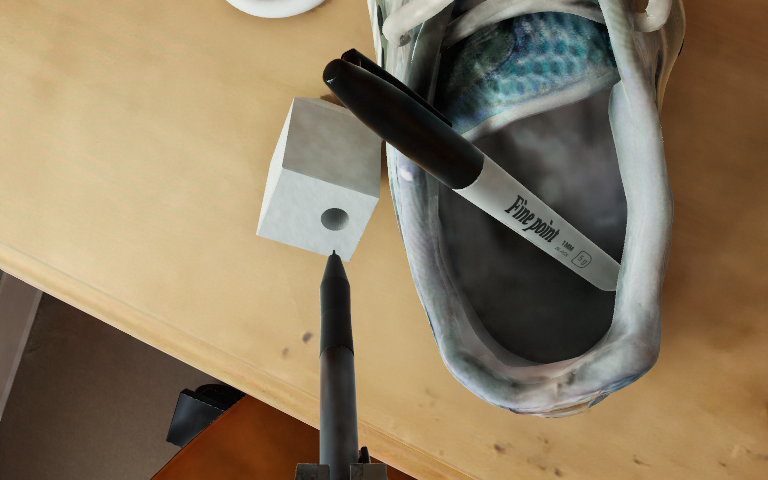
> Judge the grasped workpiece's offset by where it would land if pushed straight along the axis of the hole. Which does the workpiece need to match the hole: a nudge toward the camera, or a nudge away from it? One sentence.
It needs a nudge toward the camera.

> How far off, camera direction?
2 mm too far from the camera.

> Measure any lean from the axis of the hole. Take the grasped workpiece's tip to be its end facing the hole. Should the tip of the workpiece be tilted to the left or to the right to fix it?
The tip should be tilted to the right.

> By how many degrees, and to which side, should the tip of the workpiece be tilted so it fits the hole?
4° to the right

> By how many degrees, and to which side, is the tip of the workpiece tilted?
4° to the left

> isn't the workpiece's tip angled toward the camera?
no
